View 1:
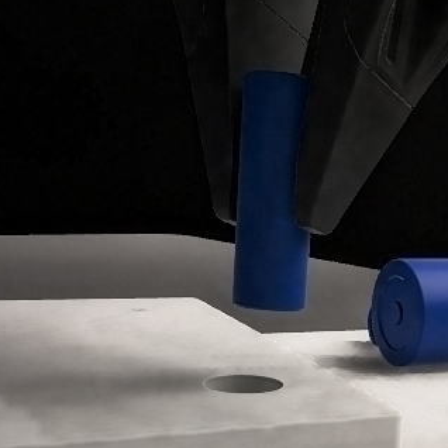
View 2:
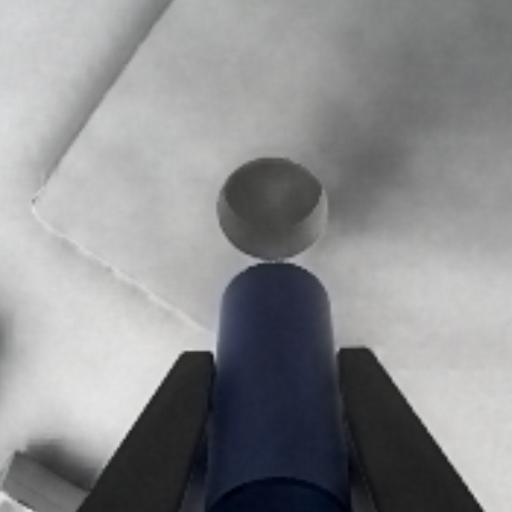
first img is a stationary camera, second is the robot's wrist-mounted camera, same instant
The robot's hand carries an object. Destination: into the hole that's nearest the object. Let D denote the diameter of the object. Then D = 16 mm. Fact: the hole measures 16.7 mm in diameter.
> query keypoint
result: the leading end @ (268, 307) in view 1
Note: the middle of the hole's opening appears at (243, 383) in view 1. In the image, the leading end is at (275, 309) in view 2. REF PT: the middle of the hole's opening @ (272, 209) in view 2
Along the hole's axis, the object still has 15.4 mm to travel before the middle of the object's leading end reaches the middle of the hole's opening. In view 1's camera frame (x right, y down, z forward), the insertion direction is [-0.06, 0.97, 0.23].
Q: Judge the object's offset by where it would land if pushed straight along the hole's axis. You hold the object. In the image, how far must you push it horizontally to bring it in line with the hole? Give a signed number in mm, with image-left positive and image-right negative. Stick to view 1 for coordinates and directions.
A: +5.1 mm
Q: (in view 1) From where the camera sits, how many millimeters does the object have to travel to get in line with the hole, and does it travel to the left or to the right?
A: 5.1 mm, to the left
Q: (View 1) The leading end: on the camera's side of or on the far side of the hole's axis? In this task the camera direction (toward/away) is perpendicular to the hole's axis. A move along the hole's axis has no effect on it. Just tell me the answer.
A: Far side
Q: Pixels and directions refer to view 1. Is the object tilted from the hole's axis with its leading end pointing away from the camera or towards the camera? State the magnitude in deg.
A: Towards, 4°
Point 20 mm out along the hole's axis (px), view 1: (245, 291)
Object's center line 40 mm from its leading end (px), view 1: (280, 120)
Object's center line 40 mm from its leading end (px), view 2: (277, 485)
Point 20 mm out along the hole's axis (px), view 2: (272, 258)
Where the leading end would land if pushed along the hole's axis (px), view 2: (275, 268)
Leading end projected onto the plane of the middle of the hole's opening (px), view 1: (267, 375)
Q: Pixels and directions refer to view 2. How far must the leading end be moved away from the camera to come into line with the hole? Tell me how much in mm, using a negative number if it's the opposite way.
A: -9.8
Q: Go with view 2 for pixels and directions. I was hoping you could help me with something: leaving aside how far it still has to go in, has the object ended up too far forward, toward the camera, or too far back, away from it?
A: back
